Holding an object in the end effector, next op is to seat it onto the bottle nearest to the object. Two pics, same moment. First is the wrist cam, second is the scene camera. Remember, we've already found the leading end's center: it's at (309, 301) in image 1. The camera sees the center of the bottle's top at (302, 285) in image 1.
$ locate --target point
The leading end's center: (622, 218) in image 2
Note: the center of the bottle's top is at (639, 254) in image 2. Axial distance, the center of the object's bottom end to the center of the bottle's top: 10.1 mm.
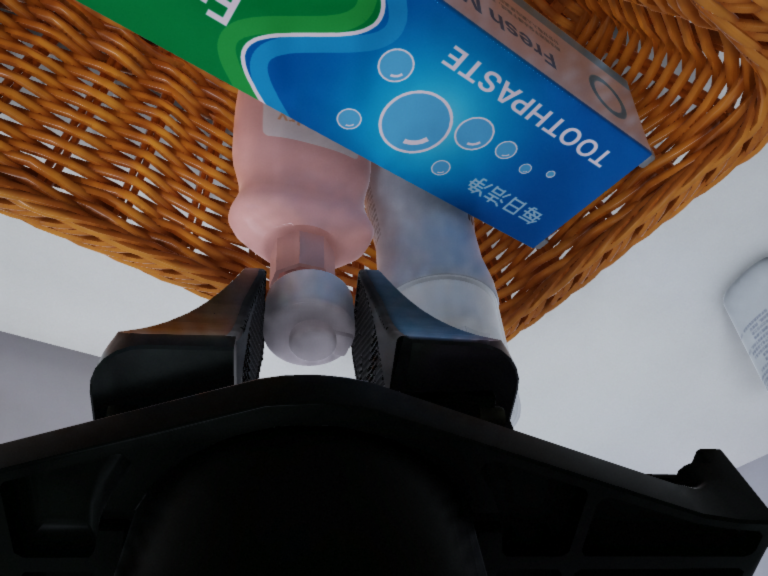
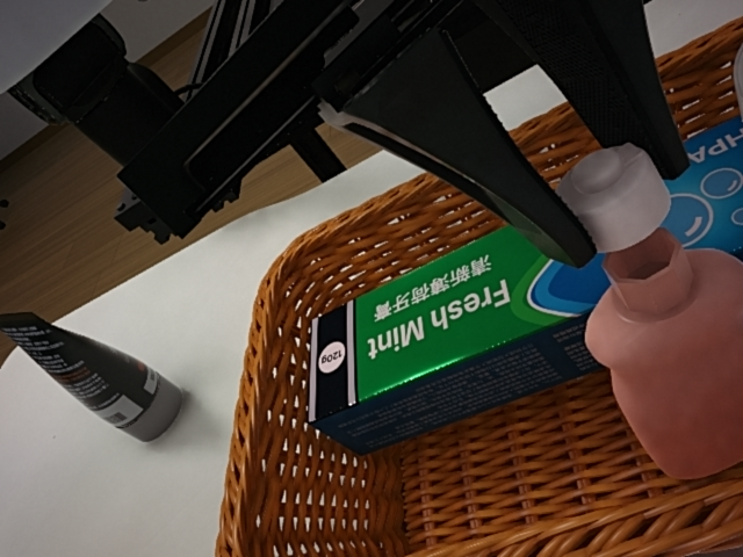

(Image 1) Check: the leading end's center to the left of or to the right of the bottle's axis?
Right

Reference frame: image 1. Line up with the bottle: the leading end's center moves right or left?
Left

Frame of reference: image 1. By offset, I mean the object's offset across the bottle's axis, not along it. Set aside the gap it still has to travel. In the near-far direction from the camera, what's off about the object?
It's too near the camera.

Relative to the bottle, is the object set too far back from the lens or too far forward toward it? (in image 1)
Too far forward toward the lens, 4.3 mm.

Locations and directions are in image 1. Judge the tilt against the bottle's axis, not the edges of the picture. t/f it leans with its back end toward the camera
true
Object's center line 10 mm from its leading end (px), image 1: (309, 324)
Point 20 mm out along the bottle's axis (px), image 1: (301, 337)
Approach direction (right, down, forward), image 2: [0.53, 0.59, 0.61]
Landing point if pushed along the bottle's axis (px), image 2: (633, 242)
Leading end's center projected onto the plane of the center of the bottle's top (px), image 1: (309, 275)

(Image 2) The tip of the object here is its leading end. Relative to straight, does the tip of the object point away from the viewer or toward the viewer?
toward
